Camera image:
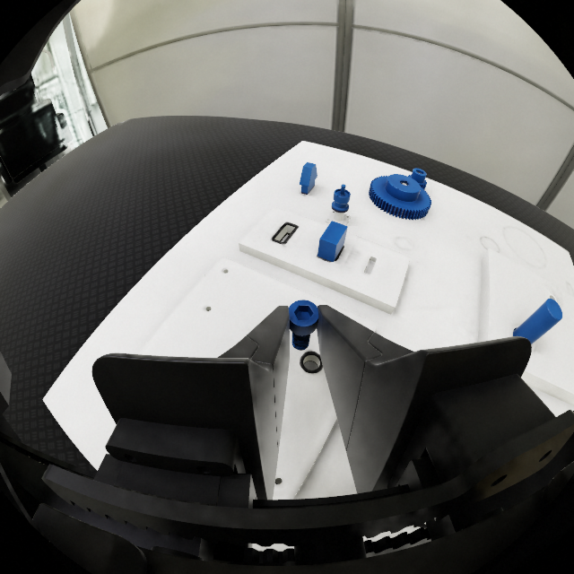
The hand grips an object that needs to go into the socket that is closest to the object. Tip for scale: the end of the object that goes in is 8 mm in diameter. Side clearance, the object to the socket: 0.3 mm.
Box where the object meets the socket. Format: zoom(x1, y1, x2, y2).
zoom(240, 310, 340, 410)
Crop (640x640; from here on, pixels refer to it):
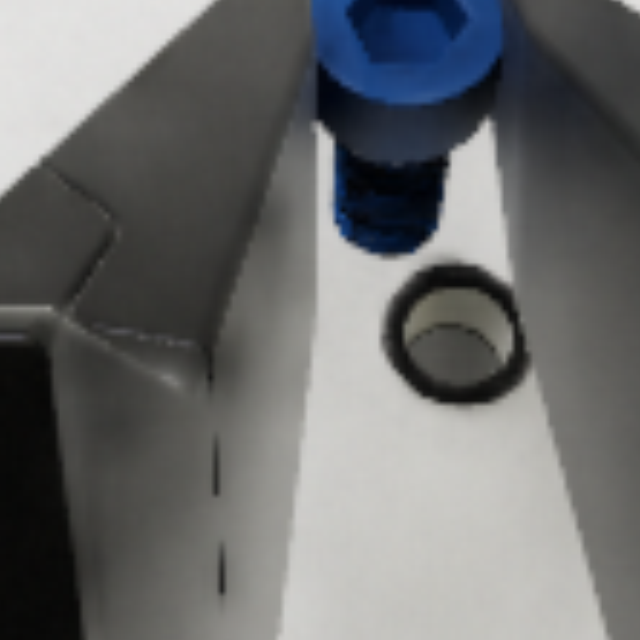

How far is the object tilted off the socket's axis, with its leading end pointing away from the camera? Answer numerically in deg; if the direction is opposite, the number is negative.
0

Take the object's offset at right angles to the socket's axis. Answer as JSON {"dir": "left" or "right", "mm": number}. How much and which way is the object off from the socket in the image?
{"dir": "left", "mm": 7.1}

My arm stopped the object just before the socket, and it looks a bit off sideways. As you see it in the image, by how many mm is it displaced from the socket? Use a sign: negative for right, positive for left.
+7.1 mm

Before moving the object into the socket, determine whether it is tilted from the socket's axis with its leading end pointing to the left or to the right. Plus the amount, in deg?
0°

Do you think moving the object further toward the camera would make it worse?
No

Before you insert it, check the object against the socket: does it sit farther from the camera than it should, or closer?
Farther
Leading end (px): (386, 211)
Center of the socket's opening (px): (459, 334)
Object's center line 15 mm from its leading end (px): (396, 115)
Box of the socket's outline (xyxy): [404, 284, 513, 384]
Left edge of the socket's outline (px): (404, 325)
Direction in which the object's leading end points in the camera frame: [0.00, 0.60, 0.80]
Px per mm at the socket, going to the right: 12.4
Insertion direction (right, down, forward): [0.00, 0.61, 0.79]
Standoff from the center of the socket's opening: 0.0150 m
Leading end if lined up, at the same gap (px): (476, 258)
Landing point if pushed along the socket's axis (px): (377, 290)
